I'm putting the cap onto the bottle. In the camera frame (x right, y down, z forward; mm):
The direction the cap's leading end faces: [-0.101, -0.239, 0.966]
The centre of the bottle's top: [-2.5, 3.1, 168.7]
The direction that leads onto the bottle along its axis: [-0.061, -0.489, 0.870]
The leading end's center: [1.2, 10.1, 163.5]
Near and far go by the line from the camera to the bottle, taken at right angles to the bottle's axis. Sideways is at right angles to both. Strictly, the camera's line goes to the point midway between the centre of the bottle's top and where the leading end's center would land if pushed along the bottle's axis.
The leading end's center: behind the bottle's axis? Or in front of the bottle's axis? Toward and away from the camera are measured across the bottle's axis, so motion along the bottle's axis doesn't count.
behind
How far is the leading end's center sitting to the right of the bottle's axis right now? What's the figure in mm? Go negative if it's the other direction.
2.9
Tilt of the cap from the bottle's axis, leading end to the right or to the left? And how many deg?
left, 3.8°
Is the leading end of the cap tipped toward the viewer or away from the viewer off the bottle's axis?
away
